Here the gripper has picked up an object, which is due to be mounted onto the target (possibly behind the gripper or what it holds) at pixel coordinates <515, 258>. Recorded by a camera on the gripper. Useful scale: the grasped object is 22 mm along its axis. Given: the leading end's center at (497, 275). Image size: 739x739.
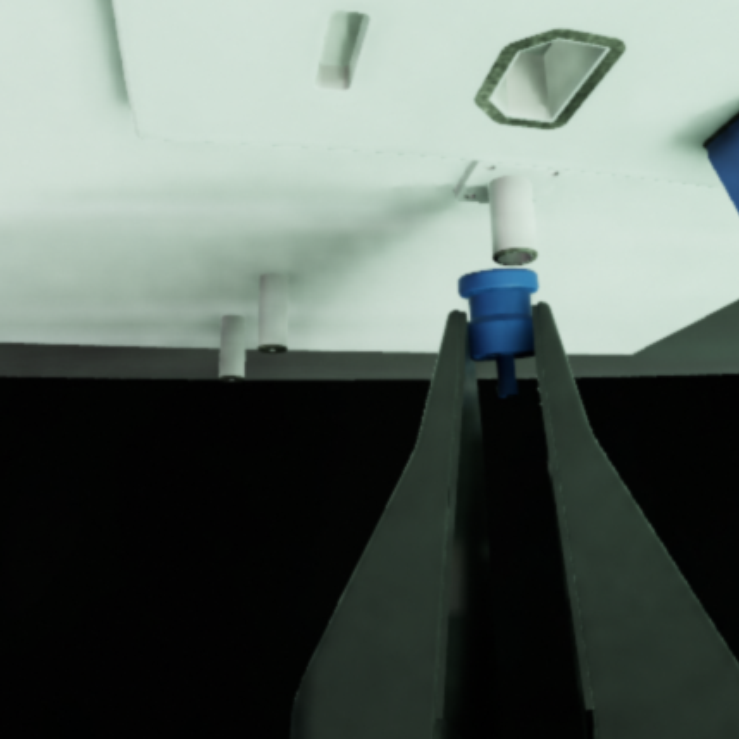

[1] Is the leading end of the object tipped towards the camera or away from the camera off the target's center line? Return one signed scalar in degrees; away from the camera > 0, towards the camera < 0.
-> -8
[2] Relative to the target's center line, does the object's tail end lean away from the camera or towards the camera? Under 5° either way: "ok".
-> Away
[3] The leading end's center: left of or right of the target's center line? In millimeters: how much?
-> 3.5 mm left
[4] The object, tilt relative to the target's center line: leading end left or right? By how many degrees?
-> 1° left
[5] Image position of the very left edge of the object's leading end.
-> (457, 279)
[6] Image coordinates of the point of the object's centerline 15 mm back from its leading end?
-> (504, 357)
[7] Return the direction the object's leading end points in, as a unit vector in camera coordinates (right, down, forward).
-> [-0.09, -0.99, 0.14]
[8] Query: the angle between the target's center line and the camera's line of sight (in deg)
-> 70
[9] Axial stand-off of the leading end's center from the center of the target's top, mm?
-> 3.0 mm
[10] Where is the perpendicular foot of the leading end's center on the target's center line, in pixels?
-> (516, 274)
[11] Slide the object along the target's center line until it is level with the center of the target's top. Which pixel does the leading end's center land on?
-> (496, 259)
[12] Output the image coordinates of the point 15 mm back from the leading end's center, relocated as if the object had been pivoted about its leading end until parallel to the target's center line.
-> (503, 355)
